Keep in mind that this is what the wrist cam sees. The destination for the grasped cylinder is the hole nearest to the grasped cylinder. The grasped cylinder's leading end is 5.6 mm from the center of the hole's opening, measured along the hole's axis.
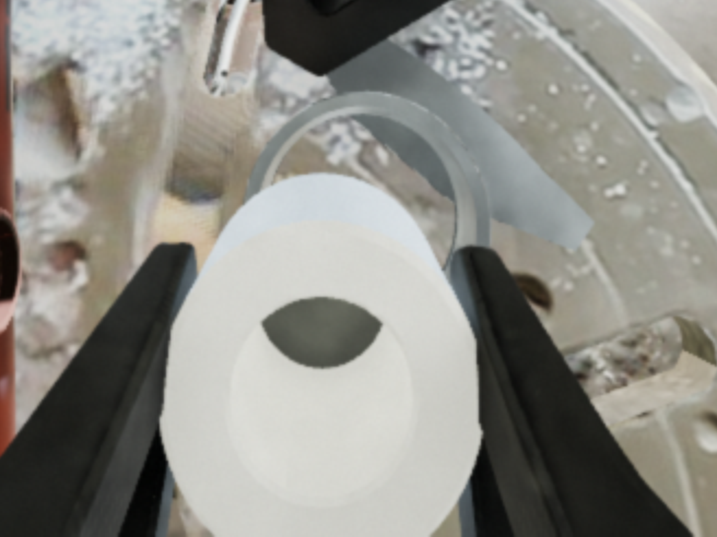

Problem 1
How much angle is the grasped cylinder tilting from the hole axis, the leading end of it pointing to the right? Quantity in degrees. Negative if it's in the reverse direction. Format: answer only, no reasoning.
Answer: -1
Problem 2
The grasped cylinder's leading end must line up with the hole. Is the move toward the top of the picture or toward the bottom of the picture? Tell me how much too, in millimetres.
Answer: 10 mm up
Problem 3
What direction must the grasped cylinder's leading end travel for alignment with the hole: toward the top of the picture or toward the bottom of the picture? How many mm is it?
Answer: 10 mm up
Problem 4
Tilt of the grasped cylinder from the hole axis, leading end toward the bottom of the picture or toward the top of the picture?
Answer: Up
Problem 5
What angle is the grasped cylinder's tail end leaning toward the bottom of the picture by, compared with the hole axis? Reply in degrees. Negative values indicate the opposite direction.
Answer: 9
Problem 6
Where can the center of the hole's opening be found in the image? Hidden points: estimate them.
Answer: (366,219)
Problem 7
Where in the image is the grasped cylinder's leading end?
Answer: (322,294)
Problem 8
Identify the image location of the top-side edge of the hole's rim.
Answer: (363,105)
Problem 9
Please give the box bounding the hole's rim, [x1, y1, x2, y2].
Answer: [256, 105, 475, 343]
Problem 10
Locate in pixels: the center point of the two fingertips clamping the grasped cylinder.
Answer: (323,274)
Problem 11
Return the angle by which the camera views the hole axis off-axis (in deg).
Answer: 4
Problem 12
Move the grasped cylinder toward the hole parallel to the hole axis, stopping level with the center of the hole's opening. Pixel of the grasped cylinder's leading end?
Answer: (322,288)
